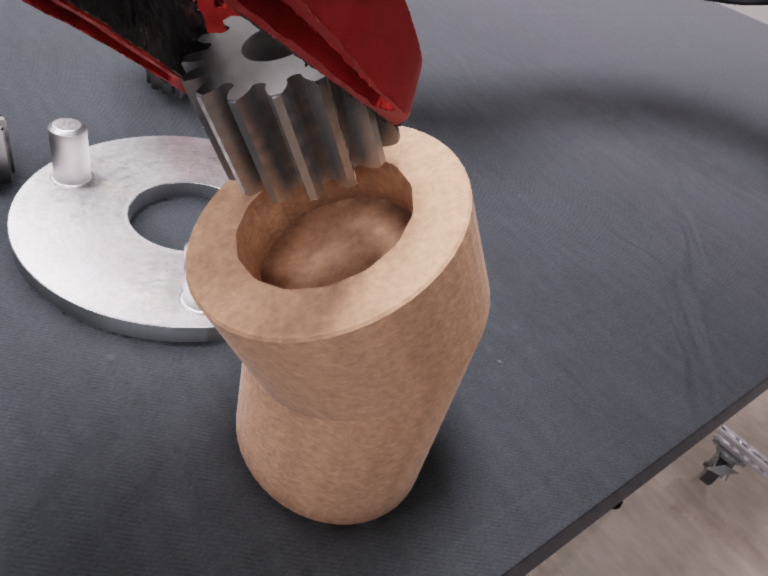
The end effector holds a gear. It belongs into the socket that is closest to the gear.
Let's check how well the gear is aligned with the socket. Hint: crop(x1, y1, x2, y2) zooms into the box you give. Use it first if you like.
crop(180, 10, 530, 360)
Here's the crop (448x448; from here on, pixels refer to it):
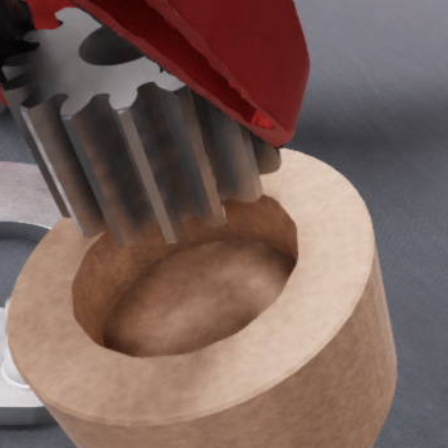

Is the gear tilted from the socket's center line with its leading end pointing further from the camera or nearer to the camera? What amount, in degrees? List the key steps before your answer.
If it were straight, the gear would be seen about 56° from end-on
It's seen about 57° from end-on
Its back end leans 57 - 56 = 1° further from the camera, so its leading end points nearer to the camera
Answer: 1 degree nearer

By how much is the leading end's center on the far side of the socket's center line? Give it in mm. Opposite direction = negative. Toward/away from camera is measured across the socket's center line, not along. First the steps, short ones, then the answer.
Leading end at (169, 170), socket at (182, 263)
Gap along the axis ≈ 11.7 mm
Pushed straight in, it lands at (189, 217)
Its miss has a component of 39.4 px further from the camera
Scale that way ≈ 3.36 px/mm
Offset = 39.4 / 3.36 = 11.7 mm
Answer: +11.7

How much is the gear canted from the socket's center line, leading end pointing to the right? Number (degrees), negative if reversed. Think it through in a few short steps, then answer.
Leading end at (169, 170)
20 mm back along its center line: (136, 71)
If it were straight, that would be at (129, 74)
The difference has a component of 7.1 px to the right
At about 6.06 px/mm, that's 7.1 / 6.06 = 1.2 mm
Its back end leans asin(1.2 / 20) = 3° that way, so its leading end points to the left
Answer: -3

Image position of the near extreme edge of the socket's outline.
(215, 343)

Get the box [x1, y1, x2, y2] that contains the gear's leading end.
[60, 105, 282, 248]

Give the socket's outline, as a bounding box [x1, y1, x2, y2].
[72, 185, 297, 357]

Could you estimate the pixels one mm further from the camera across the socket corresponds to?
3.5

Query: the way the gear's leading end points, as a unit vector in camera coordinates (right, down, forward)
[0.19, 0.64, 0.74]

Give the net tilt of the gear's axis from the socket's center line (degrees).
3
